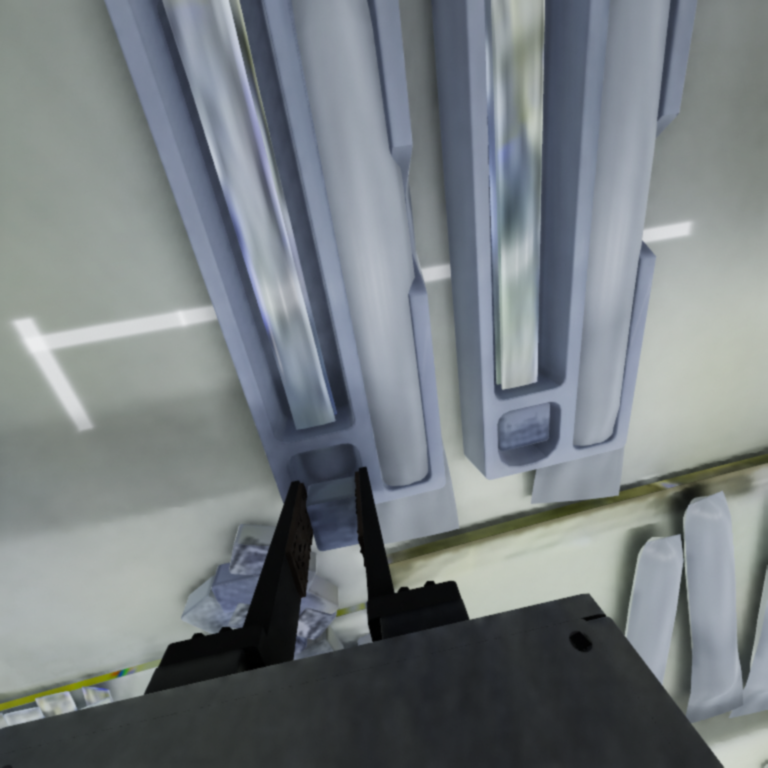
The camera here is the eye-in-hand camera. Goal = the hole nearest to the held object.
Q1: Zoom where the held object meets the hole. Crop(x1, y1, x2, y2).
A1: crop(220, 400, 420, 600)
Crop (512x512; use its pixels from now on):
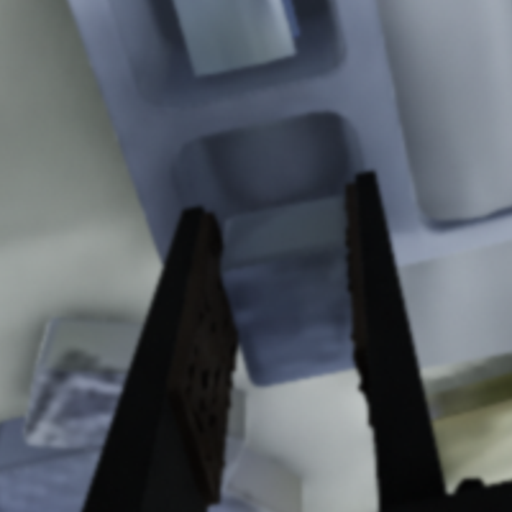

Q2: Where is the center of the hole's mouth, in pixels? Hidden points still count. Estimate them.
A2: [276, 196]

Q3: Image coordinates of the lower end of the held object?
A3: [303, 260]

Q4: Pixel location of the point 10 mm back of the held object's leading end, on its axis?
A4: [303, 294]

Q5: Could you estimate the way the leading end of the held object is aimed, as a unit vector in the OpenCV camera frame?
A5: [-0.11, -0.38, 0.92]

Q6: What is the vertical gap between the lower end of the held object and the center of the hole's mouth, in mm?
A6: 2.7 mm

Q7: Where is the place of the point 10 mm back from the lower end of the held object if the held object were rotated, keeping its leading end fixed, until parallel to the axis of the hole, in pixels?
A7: [305, 294]

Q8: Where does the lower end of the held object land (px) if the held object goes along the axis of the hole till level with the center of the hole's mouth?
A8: [303, 251]

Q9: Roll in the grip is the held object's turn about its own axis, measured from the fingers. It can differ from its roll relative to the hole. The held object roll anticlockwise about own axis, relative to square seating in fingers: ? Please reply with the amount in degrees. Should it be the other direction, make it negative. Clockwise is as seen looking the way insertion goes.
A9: -1

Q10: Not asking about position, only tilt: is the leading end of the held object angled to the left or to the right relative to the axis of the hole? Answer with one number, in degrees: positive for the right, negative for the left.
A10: 3

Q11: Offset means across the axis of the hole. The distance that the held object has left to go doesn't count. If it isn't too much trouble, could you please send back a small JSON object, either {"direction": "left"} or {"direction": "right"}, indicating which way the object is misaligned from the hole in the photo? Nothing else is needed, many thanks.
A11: {"direction": "right"}

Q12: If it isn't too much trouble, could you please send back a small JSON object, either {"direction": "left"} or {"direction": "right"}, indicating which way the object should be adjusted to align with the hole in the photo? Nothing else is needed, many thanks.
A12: {"direction": "left"}

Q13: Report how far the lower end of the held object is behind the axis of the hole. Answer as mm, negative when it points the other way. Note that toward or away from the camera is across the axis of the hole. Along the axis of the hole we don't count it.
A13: 15.0

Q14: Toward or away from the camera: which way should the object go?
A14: Toward the camera

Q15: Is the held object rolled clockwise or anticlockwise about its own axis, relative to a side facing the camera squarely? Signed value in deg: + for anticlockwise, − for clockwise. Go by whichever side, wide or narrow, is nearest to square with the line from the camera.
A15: 12
